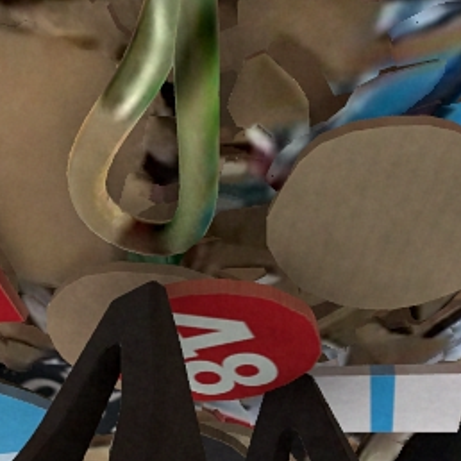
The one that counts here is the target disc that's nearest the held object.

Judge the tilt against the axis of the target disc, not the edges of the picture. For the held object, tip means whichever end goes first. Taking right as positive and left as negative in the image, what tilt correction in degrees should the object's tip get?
7°
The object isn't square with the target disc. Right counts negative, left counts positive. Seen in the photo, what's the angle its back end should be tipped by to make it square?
7°
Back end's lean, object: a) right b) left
a
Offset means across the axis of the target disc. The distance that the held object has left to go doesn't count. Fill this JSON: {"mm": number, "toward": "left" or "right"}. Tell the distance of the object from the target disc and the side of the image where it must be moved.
{"mm": 14.5, "toward": "left"}
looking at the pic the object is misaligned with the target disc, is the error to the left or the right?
to the right
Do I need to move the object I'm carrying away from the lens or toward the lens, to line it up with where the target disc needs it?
I need to move it away from the lens.
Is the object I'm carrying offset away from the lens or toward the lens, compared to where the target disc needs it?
It's offset toward the lens.
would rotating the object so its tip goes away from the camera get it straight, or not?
yes
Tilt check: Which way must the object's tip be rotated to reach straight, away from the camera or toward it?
The tip must be rotated 5° away from the camera.
